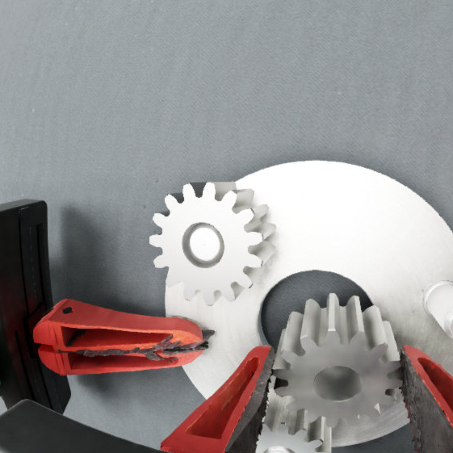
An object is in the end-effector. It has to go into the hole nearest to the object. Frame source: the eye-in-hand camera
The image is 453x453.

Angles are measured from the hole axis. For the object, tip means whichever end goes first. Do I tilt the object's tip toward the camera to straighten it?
No.

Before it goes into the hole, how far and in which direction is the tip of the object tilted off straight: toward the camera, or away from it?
6.4° toward the camera

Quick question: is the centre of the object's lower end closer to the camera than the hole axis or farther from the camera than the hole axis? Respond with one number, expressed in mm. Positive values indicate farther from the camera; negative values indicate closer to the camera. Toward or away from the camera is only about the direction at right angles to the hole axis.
0

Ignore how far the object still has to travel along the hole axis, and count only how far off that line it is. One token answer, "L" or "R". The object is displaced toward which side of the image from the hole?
R

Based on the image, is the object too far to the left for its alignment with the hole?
No
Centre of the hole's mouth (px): [317, 328]
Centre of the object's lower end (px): [337, 342]
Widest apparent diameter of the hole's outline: 121 px
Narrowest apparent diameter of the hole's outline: 108 px
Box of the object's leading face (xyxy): [282, 293, 392, 384]
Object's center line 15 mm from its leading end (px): [337, 365]
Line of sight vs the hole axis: 24.5°
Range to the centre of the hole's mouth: 14.6 cm
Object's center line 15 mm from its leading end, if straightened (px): [337, 361]
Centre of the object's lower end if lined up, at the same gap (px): [315, 342]
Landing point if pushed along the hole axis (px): [336, 328]
